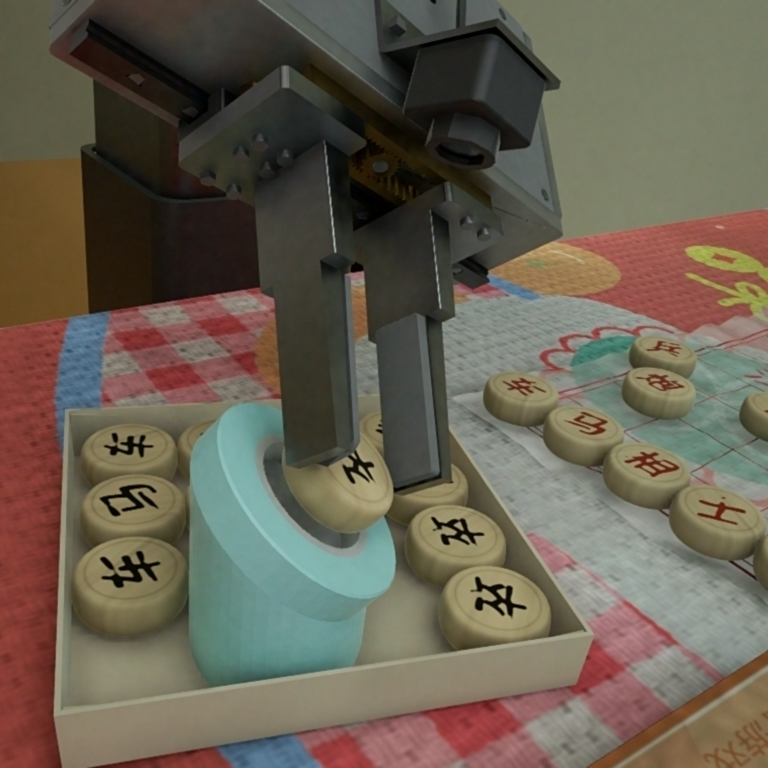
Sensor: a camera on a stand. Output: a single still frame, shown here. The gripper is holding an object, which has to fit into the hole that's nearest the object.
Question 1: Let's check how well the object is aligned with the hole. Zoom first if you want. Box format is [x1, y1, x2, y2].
[210, 400, 420, 610]
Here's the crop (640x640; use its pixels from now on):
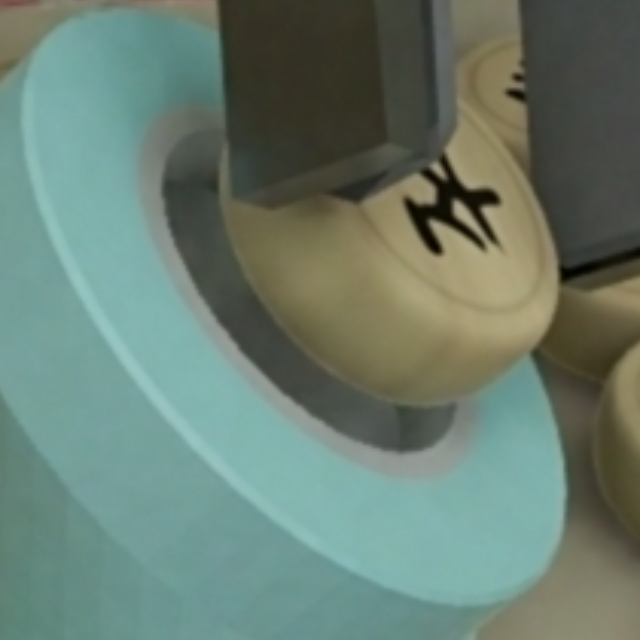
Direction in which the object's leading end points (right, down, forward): [-0.69, 0.59, 0.42]
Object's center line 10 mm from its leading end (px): (429, 193)
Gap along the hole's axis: 1.5 mm
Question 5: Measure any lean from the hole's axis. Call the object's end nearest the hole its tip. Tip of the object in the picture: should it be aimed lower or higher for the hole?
lower
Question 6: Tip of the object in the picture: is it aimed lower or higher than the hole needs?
higher
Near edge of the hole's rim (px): (240, 350)
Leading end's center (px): (343, 264)
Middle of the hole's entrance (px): (313, 286)
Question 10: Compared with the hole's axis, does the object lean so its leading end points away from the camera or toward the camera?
Away
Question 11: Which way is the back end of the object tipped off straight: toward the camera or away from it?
The back end is tipped toward the camera.
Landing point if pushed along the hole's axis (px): (330, 275)
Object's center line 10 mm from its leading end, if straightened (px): (431, 186)
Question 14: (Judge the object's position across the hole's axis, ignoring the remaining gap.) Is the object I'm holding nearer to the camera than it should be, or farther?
It's farther than it should be.
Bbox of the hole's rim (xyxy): [162, 130, 456, 452]
